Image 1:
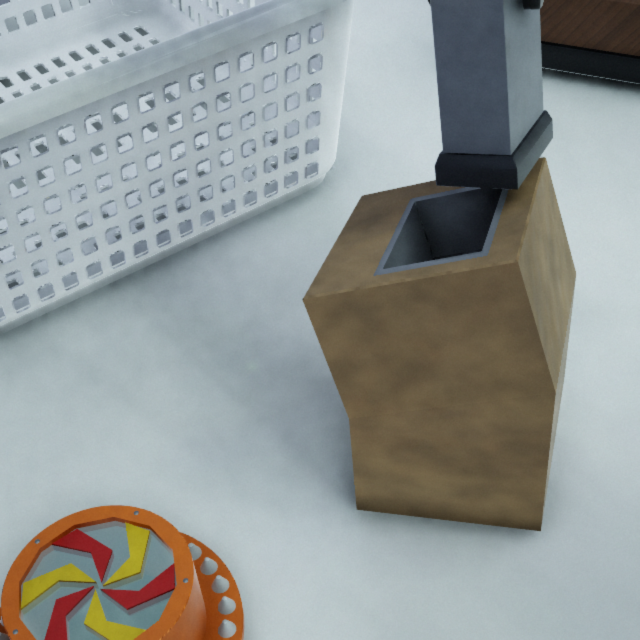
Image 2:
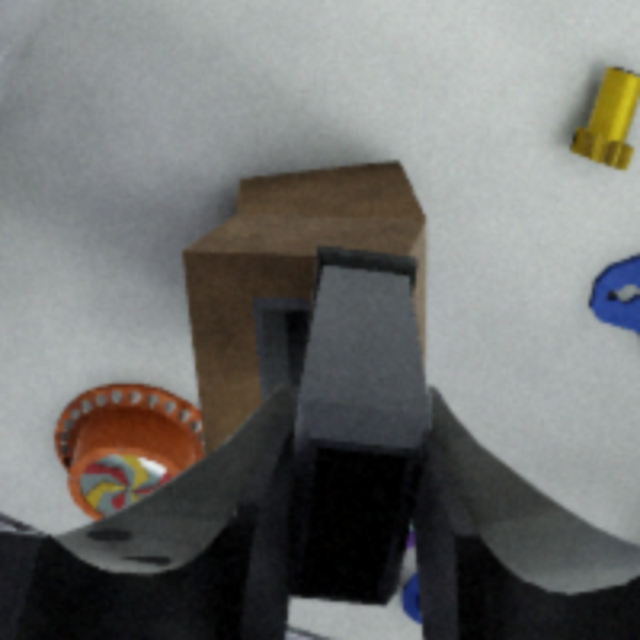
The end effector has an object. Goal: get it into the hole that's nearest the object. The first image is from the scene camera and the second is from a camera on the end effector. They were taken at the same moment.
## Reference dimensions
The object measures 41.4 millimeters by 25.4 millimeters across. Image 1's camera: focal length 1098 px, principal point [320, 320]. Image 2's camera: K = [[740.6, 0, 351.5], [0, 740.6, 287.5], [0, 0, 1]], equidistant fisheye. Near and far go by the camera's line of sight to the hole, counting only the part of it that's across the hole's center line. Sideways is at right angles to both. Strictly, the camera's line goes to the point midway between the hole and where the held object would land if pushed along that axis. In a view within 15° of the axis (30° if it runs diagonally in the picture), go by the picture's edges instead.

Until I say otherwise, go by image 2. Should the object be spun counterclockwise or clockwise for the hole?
Counterclockwise

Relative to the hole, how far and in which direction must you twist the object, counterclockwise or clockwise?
Twist it 8.5° counterclockwise.

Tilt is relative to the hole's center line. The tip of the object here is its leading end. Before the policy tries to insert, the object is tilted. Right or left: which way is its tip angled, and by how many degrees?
Left, 9.8 degrees

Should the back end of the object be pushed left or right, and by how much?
Left, 9.8°

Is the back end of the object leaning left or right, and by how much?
Right, 9.8°

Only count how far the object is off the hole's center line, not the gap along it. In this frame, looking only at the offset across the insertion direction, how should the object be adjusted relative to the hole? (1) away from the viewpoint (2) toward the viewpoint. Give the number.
1

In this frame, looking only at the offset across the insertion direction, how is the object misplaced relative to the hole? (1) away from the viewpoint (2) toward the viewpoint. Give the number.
2

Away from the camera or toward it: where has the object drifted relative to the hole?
Toward it

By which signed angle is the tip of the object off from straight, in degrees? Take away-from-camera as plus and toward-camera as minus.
+6.5°

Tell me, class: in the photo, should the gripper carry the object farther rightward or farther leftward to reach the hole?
It should carry it farther leftward.

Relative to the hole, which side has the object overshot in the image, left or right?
Right

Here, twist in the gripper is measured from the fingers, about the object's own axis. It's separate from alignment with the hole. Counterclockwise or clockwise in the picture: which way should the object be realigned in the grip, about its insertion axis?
counterclockwise

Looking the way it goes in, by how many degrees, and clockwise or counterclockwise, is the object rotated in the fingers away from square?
It's rotated 6.8° clockwise away from square.
